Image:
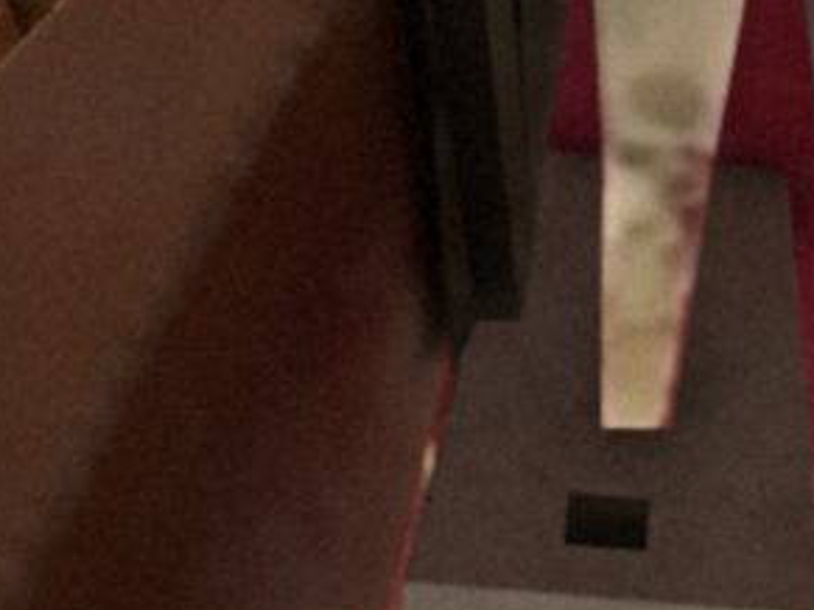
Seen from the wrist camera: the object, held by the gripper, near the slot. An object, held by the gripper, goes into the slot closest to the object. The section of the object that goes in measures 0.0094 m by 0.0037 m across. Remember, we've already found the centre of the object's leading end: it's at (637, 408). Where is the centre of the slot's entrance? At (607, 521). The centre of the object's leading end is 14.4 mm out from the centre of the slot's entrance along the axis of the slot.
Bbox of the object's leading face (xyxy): [601, 389, 673, 429]
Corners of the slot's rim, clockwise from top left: (568, 491), (651, 499), (648, 551), (561, 544)
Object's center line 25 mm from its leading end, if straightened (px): (653, 248)
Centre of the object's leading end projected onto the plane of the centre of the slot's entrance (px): (629, 494)

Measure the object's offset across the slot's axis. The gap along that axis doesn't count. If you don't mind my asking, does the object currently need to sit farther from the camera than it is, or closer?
closer

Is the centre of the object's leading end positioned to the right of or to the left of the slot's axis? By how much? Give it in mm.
2.5 mm right

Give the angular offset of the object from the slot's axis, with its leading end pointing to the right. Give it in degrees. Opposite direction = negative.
1.3

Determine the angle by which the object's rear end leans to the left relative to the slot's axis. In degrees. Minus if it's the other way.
1.3

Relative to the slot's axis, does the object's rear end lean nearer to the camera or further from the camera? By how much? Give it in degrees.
8.2° nearer

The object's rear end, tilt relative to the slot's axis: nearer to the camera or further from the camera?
Nearer

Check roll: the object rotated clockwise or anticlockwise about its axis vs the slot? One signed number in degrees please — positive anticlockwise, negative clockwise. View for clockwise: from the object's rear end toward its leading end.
1.6
